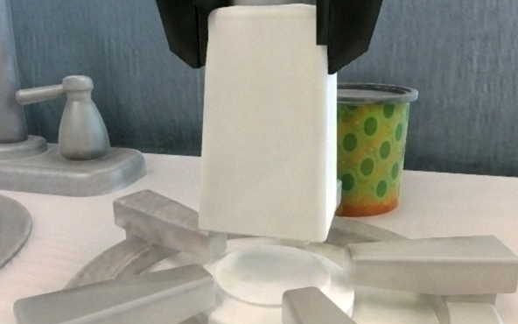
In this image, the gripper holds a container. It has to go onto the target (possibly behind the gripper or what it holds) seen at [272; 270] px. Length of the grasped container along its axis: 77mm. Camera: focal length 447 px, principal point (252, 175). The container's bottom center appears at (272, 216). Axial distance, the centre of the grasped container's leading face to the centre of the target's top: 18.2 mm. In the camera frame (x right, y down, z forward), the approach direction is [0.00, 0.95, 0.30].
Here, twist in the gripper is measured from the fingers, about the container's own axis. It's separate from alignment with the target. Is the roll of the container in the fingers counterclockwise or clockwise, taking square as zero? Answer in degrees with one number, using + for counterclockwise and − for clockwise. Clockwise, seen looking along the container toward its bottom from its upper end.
1
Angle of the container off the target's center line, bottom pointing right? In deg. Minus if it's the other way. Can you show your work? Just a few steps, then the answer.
Bottom at (272, 216)
50 mm back along its center line: (276, 40)
If it were straight, that would be at (275, 40)
The difference has a component of 1.3 px right
At about 3.75 px/mm, that's 1.3 / 3.75 = 0.3 mm
Its upper end leans asin(0.3 / 50) = 0° that way
So: 0
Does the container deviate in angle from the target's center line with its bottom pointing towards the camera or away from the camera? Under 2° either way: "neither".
towards
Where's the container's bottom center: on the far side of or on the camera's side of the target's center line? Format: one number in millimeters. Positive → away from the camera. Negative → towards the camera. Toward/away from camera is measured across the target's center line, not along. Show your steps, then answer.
Bottom at (272, 216), target at (272, 270)
Gap along the axis ≈ 18.2 mm
Pushed straight on, it lands at (271, 271)
Its miss has a component of 0.9 px towards the camera
Scale that way ≈ 1.62 px/mm
Offset = 0.9 / 1.62 = 0.6 mm
So: -0.6
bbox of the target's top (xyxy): [213, 244, 330, 303]
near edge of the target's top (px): (271, 303)
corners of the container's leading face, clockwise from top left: (195, 230), (234, 195), (336, 204), (325, 244)
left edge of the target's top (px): (213, 268)
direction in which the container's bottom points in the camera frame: [-0.01, 0.97, 0.24]
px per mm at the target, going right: 3.2
